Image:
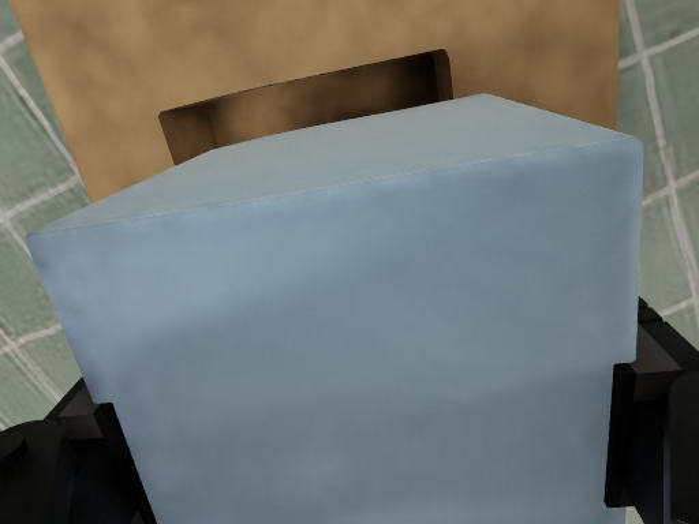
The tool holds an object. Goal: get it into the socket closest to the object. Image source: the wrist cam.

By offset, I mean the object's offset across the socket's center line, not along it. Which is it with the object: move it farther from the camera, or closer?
Move it closer to the camera, 4.3 mm.
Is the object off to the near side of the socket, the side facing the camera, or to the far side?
far
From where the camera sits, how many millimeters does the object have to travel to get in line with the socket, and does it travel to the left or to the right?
12.2 mm, to the left
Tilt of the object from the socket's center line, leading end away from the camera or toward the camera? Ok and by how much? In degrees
Away, 1°
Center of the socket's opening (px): [327, 226]
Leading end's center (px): [367, 257]
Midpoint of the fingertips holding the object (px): [365, 318]
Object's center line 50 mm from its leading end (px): [360, 363]
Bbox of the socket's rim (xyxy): [155, 47, 476, 358]
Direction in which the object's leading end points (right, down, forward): [0.06, -0.37, 0.93]
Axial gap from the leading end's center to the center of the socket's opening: 6.4 mm
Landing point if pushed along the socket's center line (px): [368, 249]
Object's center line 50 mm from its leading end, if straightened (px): [358, 368]
